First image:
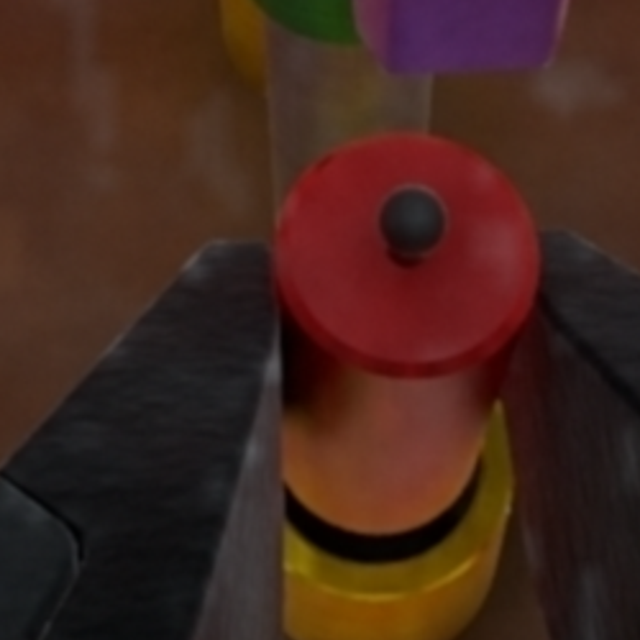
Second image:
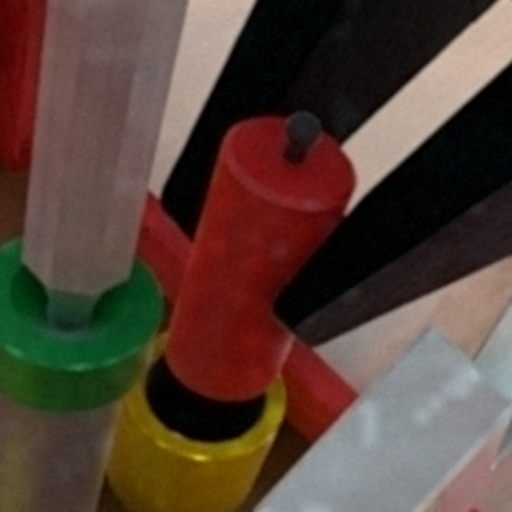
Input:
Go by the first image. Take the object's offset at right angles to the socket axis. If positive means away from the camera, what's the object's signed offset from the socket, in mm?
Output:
-0.6 mm

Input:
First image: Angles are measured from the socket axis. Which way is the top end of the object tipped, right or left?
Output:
It's tipped right.

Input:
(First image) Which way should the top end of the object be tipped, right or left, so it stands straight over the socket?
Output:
It should be tipped left.

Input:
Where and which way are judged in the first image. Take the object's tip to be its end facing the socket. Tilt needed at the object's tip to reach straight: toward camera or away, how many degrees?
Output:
Toward, 3°
